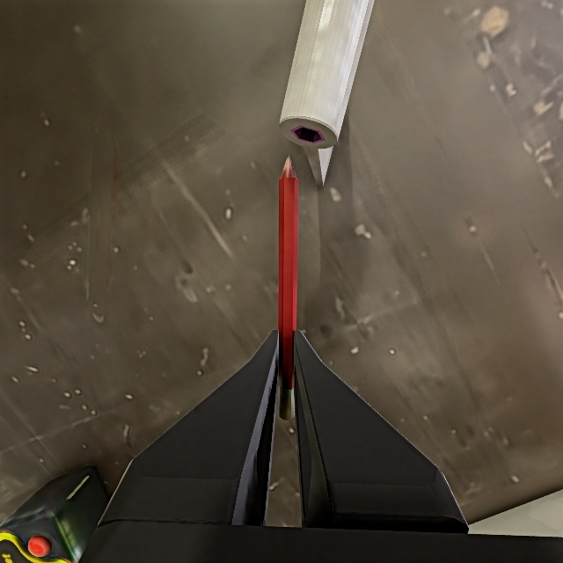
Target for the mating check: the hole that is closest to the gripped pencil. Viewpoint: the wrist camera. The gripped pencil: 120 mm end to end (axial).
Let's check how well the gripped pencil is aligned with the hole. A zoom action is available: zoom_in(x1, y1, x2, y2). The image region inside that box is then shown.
zoom_in(220, 80, 370, 230)
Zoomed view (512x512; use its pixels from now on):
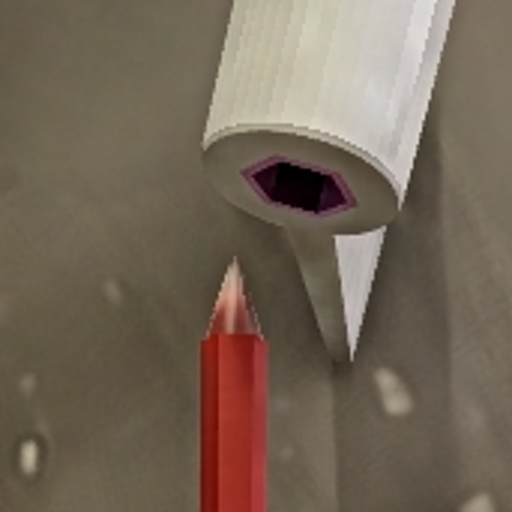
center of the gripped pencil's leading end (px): (235, 256)
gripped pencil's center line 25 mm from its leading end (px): (233, 465)
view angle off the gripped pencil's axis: 70 deg
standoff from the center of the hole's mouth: 3 mm
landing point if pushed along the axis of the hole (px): (240, 234)
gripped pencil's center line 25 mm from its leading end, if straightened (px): (187, 460)
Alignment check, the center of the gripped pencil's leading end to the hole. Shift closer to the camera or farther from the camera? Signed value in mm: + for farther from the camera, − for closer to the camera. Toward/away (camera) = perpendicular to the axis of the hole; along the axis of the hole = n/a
-16
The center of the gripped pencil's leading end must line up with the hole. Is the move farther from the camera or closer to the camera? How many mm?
closer, 16 mm
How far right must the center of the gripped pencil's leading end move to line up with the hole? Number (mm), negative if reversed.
+5
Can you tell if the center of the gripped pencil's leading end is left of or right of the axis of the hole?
left
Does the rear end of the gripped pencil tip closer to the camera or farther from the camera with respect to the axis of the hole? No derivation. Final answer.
closer
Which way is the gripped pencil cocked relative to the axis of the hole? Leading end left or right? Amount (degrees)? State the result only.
left, 13 deg
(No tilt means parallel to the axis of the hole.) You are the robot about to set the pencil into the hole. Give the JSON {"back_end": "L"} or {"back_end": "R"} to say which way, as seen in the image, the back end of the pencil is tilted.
{"back_end": "R"}
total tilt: 14 deg
